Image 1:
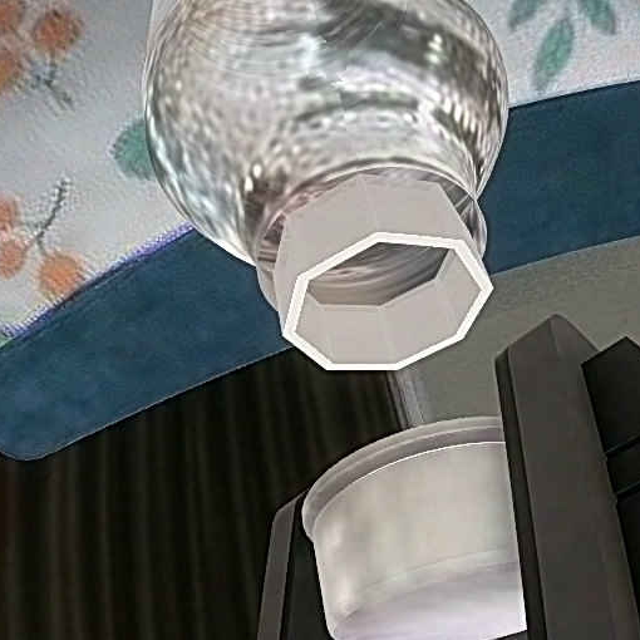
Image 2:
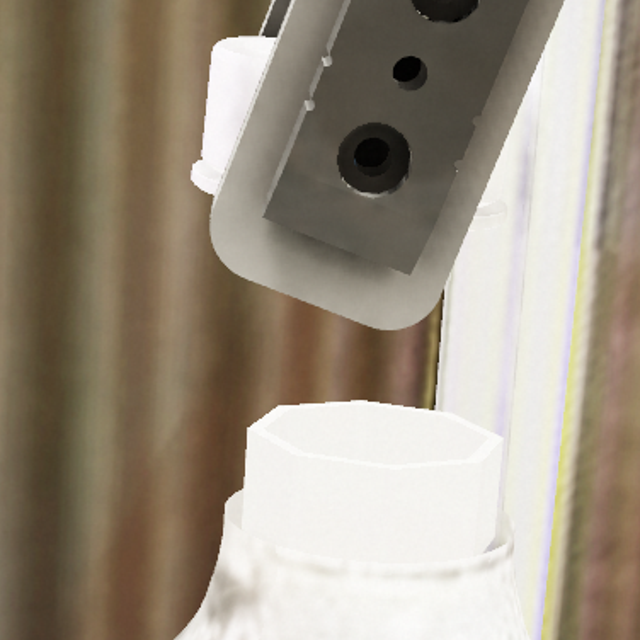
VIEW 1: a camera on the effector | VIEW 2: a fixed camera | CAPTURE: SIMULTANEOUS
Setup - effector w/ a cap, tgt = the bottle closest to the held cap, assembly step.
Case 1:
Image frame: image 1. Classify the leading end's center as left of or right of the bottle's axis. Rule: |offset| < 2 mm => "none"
none
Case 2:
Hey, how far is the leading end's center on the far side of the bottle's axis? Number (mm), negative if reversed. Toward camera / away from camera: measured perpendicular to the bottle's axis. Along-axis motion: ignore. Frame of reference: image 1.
5
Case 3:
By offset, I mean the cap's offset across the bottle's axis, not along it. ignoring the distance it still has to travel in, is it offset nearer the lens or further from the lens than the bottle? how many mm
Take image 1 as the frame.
further from the lens, 5 mm
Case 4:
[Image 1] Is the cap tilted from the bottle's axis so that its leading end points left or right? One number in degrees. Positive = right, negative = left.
3
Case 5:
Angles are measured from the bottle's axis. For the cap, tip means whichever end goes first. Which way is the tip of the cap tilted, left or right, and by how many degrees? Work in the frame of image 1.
Right, 3 degrees
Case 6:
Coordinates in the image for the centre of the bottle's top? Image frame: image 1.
(388, 309)
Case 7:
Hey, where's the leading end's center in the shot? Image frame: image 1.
(445, 495)
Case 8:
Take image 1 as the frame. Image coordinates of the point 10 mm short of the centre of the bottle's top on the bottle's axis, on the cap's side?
(408, 375)
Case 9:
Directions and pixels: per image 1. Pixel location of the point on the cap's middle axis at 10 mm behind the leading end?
(465, 581)
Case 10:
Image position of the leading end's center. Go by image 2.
(349, 199)
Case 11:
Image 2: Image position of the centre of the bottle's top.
(376, 432)
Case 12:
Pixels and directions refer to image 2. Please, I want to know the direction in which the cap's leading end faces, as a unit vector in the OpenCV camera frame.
[-0.13, 0.96, 0.25]
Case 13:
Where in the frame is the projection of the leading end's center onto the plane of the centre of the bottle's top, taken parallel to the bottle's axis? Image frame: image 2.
(333, 422)
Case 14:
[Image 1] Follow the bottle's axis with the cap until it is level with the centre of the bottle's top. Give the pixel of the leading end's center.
(398, 334)
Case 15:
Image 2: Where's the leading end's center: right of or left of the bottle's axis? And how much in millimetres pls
left, 5 mm
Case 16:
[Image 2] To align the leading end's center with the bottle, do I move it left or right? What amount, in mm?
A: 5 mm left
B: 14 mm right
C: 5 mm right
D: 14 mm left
C
